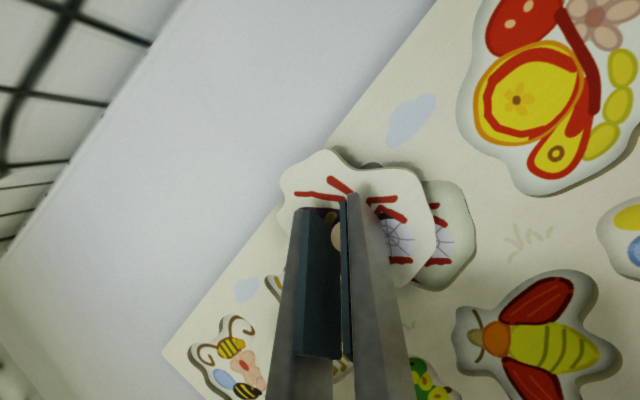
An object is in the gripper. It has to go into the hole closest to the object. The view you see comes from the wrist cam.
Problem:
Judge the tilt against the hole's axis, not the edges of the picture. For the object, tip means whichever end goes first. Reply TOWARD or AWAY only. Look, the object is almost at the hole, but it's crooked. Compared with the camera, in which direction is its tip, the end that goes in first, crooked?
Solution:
TOWARD
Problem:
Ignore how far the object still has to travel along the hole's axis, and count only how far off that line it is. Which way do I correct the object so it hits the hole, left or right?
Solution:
right
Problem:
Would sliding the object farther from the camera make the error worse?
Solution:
No
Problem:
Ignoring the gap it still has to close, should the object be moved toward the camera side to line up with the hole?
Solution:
No
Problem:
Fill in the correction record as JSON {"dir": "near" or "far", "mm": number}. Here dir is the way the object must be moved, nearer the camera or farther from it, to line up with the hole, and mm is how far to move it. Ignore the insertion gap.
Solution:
{"dir": "far", "mm": 1.1}
